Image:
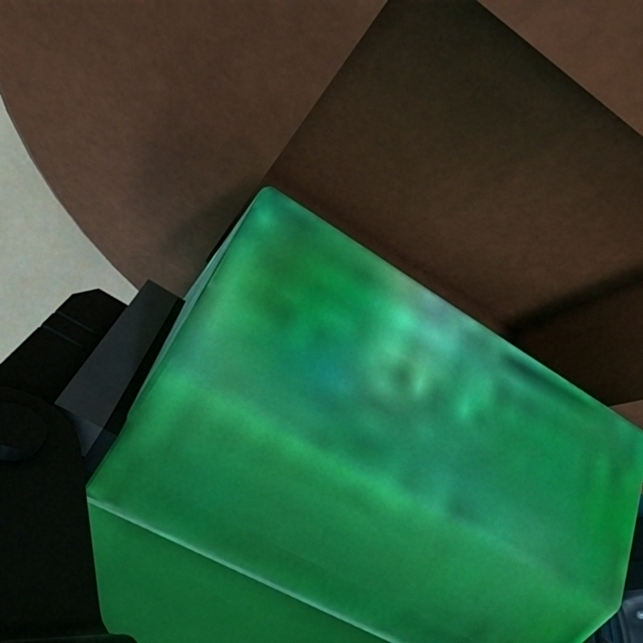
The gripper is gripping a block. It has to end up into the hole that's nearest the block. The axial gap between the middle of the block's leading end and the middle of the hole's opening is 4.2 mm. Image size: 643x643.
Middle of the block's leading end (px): (367, 363)
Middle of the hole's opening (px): (474, 295)
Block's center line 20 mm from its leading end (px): (321, 472)
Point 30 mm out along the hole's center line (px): (417, 508)
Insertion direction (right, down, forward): [0.33, -0.82, 0.46]
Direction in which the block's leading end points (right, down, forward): [0.39, -0.83, 0.40]
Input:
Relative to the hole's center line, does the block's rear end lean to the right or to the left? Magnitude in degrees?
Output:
3.3 degrees left
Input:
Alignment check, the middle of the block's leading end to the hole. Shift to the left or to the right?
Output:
Right
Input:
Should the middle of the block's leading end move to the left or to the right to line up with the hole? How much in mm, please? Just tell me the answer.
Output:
12.2 mm right
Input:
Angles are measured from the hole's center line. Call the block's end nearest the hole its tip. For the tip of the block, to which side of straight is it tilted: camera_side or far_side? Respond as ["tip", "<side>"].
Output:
["tip", "camera_side"]
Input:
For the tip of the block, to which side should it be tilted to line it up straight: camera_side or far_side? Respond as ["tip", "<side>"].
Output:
["tip", "far_side"]
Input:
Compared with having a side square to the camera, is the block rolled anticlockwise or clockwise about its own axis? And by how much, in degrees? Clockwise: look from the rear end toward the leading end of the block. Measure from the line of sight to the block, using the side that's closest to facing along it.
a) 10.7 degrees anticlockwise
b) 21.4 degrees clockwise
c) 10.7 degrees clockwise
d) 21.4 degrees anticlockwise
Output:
b
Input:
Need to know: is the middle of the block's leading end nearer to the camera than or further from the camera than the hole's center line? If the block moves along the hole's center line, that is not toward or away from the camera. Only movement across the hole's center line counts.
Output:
Further
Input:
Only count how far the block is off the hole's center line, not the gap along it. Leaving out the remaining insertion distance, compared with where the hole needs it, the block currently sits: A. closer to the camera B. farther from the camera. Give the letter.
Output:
B
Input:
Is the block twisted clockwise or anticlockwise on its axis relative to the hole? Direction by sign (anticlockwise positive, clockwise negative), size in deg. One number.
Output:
0.6
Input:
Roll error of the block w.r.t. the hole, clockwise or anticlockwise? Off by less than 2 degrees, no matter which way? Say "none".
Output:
none
